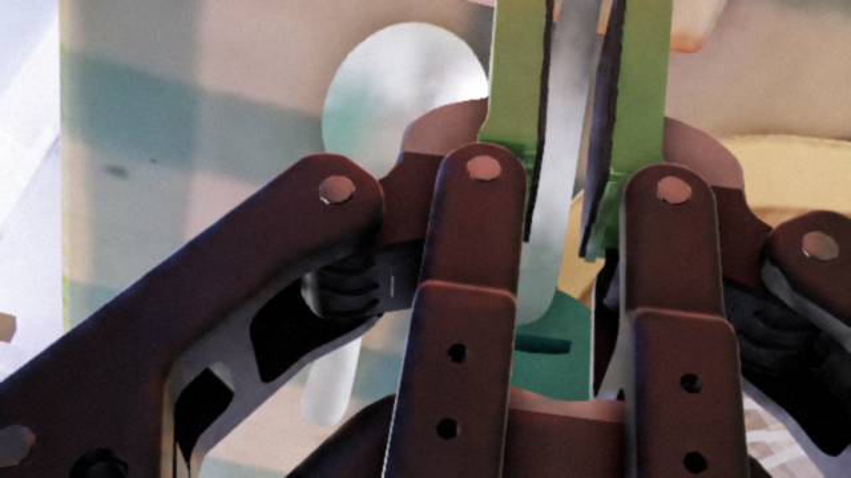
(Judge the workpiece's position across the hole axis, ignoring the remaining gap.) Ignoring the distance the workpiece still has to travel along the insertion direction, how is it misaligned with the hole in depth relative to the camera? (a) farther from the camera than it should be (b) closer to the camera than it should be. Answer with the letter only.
a
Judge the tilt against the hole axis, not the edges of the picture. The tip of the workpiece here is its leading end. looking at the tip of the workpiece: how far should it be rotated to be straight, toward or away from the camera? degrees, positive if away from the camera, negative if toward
-5°
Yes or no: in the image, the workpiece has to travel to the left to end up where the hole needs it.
No
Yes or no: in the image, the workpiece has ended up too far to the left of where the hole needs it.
Yes
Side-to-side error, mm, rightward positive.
-5.0 mm
